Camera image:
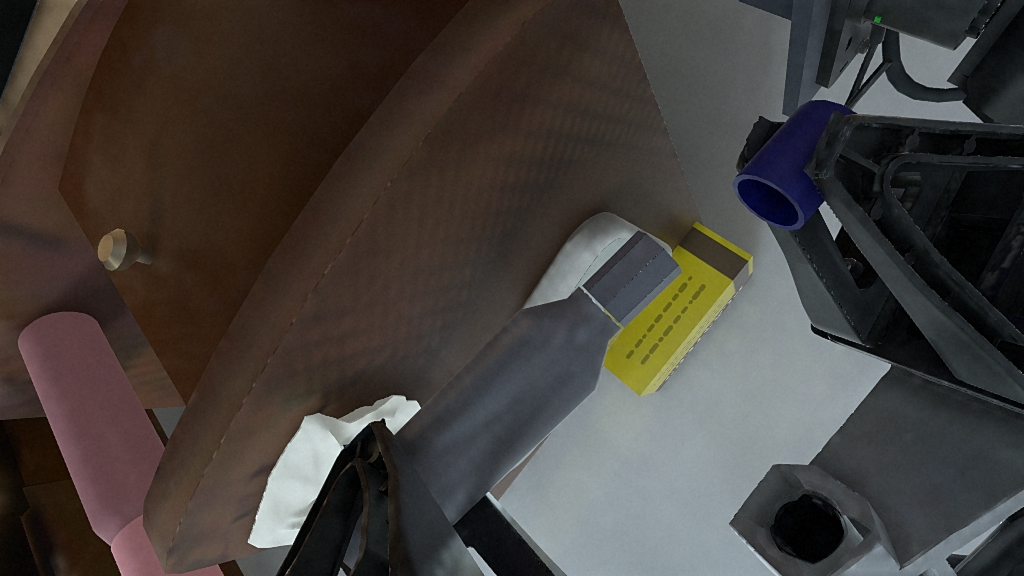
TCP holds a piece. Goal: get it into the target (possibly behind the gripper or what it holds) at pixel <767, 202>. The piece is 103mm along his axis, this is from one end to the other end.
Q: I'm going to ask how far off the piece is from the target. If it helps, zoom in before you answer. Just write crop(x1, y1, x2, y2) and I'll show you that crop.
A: crop(470, 0, 850, 380)
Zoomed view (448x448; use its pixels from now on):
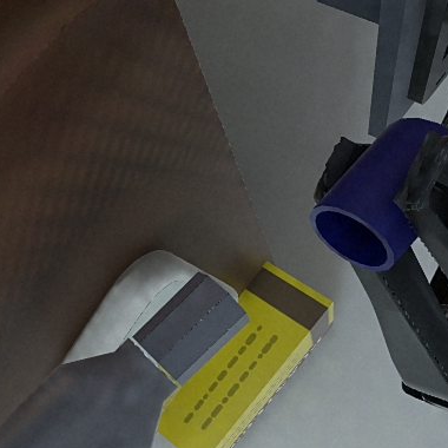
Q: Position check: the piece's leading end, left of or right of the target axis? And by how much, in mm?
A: left, 10.2 mm
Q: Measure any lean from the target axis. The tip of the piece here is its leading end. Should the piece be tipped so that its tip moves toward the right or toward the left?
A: Its tip should move toward the left.
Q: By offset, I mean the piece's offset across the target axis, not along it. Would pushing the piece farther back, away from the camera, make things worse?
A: Yes
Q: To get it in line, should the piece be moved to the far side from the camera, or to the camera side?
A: To the camera side, 0.9 mm.
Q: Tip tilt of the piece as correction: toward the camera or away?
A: As correction, the tip should be tilted 6° away from the camera.
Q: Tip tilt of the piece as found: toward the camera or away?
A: As found, the tip is tilted 6° toward the camera.
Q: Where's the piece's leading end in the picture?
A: (224, 296)
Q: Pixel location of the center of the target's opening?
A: (350, 238)
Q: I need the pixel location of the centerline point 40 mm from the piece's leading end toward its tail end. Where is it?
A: (79, 436)
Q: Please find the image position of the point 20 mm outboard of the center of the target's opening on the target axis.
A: (279, 316)
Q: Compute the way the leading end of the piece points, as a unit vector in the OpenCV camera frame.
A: [0.70, -0.71, -0.11]
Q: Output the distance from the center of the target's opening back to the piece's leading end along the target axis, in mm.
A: 23.5 mm
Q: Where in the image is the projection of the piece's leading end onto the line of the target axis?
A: (266, 329)
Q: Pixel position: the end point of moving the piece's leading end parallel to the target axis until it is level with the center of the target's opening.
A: (305, 207)
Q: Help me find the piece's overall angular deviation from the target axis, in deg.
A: 7 deg
